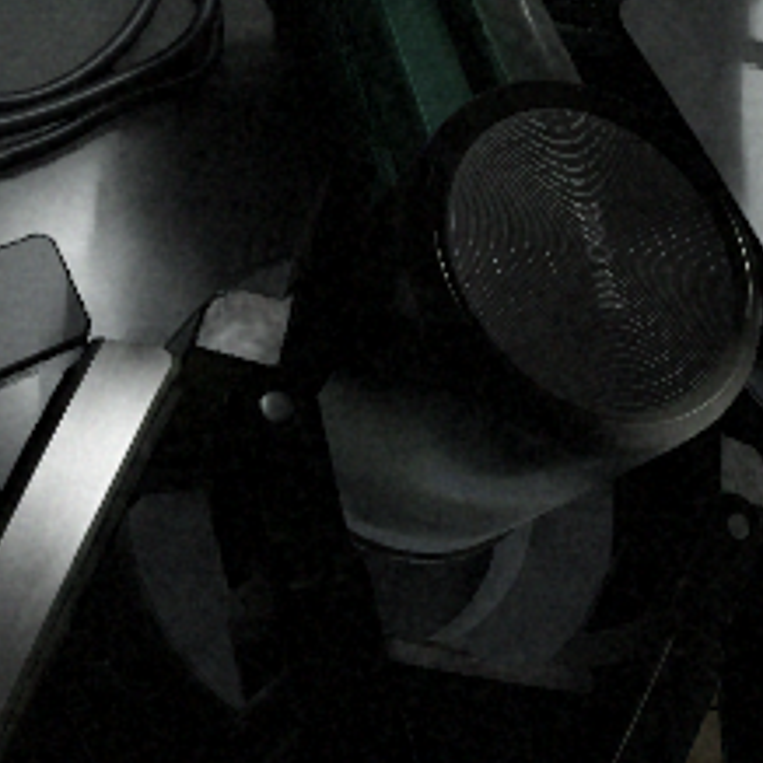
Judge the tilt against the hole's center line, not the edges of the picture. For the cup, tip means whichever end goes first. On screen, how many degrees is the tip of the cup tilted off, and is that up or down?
2°, down

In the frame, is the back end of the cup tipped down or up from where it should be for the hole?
up

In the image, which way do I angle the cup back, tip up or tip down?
Tip up

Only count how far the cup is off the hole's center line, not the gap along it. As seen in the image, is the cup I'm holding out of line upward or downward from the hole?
upward

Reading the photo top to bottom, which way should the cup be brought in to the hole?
Toward the bottom

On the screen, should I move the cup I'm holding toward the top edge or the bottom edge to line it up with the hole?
bottom
